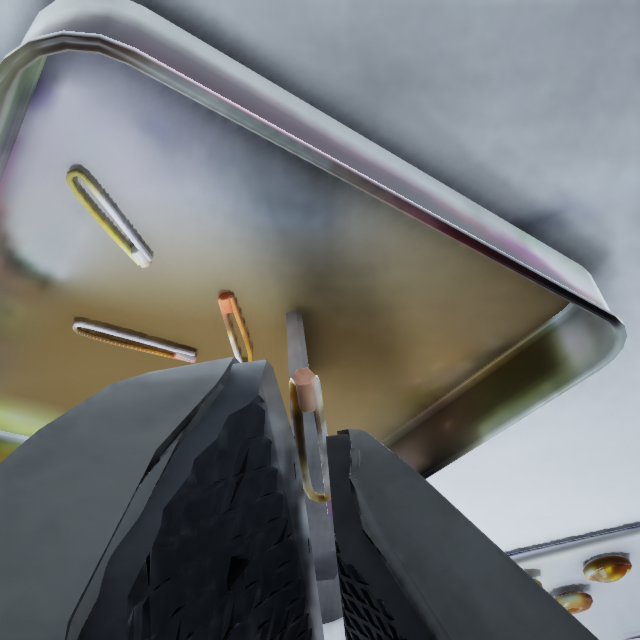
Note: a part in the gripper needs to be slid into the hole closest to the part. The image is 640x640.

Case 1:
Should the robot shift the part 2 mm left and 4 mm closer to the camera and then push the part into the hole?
Yes. It's already straight, so go ahead.
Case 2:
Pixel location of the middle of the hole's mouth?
(316, 566)
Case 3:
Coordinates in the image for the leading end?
(321, 500)
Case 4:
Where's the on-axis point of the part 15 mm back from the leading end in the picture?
(314, 445)
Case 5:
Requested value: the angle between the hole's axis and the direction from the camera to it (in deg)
19
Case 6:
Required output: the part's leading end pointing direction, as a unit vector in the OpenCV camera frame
[0.06, 0.65, 0.76]
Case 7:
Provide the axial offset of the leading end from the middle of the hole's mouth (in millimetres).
13
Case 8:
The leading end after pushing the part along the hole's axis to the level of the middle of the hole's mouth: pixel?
(326, 537)
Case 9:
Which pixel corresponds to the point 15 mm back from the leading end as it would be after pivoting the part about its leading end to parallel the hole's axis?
(315, 446)
